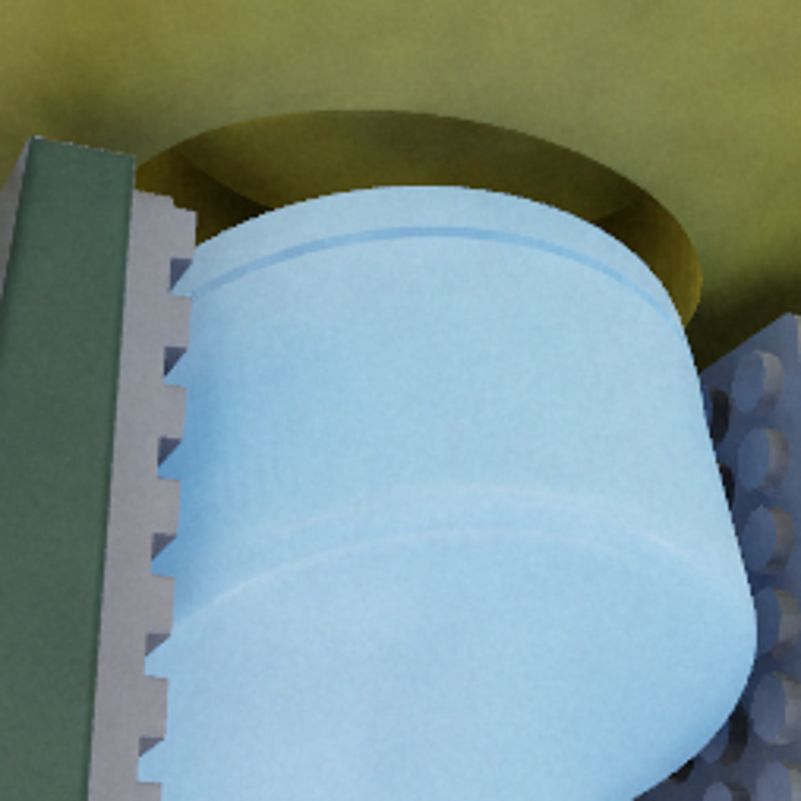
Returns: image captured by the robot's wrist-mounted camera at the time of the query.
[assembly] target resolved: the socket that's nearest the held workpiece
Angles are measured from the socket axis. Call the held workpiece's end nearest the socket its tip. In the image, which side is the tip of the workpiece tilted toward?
Left

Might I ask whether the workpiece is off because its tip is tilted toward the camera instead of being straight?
No

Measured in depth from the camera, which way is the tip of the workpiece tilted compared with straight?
Away from the camera

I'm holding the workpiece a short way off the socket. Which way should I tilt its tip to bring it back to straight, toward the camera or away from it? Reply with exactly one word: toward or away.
toward
